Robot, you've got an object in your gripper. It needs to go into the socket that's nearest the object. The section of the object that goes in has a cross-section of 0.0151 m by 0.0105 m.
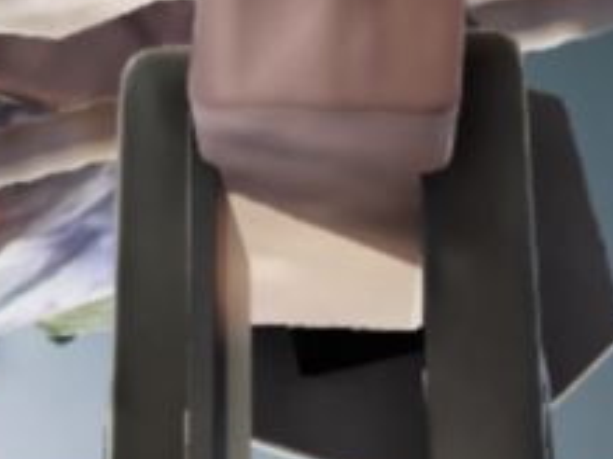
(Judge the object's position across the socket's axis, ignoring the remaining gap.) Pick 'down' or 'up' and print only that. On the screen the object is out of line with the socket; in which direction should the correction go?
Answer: up
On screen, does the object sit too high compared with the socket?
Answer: No
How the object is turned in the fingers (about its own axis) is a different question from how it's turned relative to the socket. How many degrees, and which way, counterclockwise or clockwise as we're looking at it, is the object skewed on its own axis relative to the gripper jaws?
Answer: 4 degrees clockwise
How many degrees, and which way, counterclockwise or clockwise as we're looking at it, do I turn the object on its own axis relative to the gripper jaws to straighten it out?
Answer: 4 degrees counterclockwise
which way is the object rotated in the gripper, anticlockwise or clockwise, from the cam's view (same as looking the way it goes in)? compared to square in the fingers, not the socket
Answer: clockwise
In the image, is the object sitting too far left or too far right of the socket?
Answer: Left
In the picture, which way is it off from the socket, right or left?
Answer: left
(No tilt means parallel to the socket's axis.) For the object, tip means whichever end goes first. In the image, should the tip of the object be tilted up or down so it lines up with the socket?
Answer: up
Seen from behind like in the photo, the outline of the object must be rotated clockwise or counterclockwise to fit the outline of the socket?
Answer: counterclockwise
